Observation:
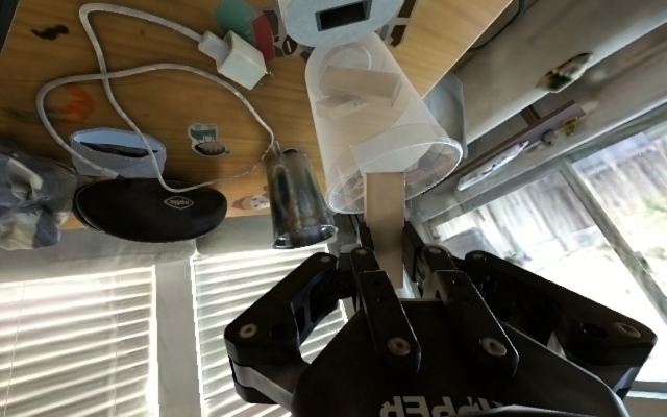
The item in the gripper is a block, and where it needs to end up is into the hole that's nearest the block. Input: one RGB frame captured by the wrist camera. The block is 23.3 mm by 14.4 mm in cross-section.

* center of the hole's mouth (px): (343, 16)
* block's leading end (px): (383, 172)
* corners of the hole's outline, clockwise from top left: (319, 13), (368, 0), (365, 19), (321, 29)
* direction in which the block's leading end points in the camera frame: [-0.04, -0.98, -0.18]
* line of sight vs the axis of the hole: 63°
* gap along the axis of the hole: 83.6 mm
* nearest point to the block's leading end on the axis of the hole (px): (372, 176)
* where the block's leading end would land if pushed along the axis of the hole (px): (357, 27)
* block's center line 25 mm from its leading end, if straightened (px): (389, 211)
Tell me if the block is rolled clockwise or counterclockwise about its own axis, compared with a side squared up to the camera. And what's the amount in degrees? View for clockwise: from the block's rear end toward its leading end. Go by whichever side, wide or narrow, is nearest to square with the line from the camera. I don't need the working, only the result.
12° clockwise
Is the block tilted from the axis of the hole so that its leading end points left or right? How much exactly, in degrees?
10° right
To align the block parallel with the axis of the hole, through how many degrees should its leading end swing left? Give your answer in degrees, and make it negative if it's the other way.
10
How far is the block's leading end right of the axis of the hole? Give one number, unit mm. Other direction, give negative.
6.4
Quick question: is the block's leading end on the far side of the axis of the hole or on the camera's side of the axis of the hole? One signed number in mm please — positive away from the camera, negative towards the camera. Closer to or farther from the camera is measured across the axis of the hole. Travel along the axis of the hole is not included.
15.6
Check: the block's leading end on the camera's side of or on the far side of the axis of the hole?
far side
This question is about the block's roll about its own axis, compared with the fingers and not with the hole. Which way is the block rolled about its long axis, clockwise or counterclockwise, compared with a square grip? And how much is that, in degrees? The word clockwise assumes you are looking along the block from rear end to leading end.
2° clockwise
